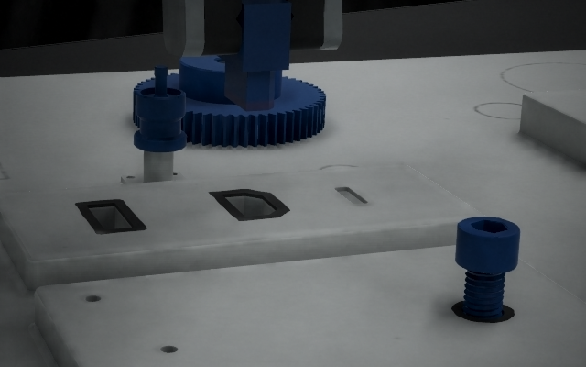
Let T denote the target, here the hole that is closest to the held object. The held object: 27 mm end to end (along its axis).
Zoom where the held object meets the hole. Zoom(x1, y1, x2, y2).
zoom(60, 0, 390, 330)
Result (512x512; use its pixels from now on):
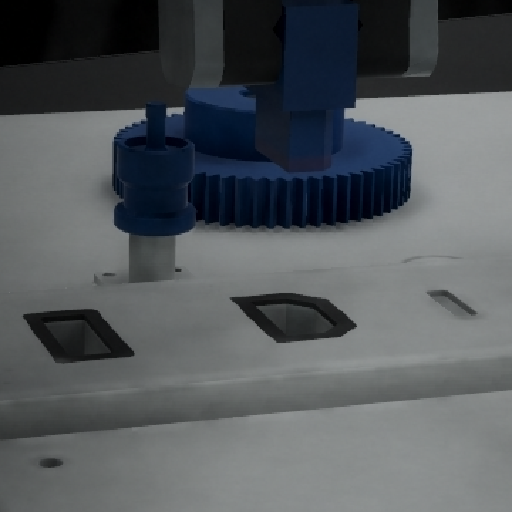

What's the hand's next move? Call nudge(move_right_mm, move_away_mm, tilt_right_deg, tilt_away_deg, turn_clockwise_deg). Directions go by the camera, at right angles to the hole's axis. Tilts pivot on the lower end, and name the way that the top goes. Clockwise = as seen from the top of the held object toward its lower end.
nudge(1.1, -3.3, 0, -1, 0)

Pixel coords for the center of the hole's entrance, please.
(297, 315)

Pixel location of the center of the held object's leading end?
(294, 159)

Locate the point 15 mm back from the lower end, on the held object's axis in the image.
(297, 67)

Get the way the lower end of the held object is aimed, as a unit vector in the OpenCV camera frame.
[-0.03, 0.96, 0.29]

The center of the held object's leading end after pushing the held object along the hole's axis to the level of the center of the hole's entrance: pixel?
(290, 309)
